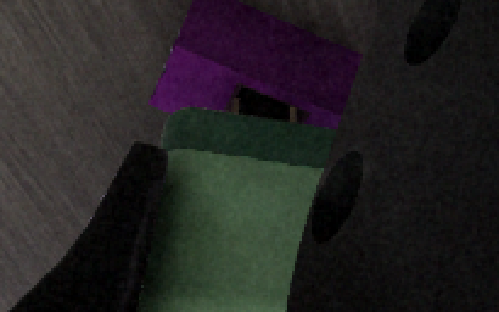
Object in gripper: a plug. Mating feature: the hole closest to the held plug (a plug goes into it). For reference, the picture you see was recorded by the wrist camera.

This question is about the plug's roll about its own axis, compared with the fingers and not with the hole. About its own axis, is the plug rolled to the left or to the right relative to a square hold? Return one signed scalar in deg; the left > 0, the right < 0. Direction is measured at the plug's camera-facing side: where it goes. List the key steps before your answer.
Across its leading end, its midline runs from [231, 105] to [293, 115]
Square in the fingers, that would run from [232, 101] to [291, 120]
So it's rolled about 12° to the left
Answer: 12

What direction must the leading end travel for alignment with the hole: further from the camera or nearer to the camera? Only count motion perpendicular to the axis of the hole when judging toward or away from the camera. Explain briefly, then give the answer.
Leading end at [262, 110], hole at [266, 111]
Gap along the axis ≈ 6.8 mm
Pushed straight in, it lands at [266, 91]
Its miss has a component of 18.6 px nearer to the camera
Scale that way ≈ 3.26 px/mm
Offset = 18.6 / 3.26 = 5.7 mm
Answer: Further

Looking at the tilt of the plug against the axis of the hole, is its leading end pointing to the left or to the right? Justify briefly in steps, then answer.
Leading end at [262, 110]
30 mm back along its center line: [258, 214]
If it were straight, that would be at [239, 214]
The difference has a component of 18.1 px to the right
At about 5.29 px/mm, that's 18.1 / 5.29 = 3.4 mm
Its back end leans asin(3.4 / 30) = 7° that way, so its leading end points to the left
Answer: Left

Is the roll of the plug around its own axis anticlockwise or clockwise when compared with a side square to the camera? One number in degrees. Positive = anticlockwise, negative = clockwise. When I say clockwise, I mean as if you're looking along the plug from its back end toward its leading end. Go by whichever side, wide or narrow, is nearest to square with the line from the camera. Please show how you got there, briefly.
Across its leading end, its midline runs from [231, 105] to [293, 115]
Square to the camera, that would run from [230, 109] to [293, 112]
So it's rolled about 8° clockwise
Answer: -8

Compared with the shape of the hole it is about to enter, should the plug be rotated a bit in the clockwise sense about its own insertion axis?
Yes

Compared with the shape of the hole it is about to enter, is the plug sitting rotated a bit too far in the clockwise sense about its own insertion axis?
No
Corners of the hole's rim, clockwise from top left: [242, 85], [305, 112], [291, 135], [229, 109]
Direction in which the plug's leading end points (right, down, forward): [0.06, -0.48, 0.87]
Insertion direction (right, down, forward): [0.18, -0.49, 0.86]
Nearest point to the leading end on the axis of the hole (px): [262, 130]
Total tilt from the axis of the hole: 7°
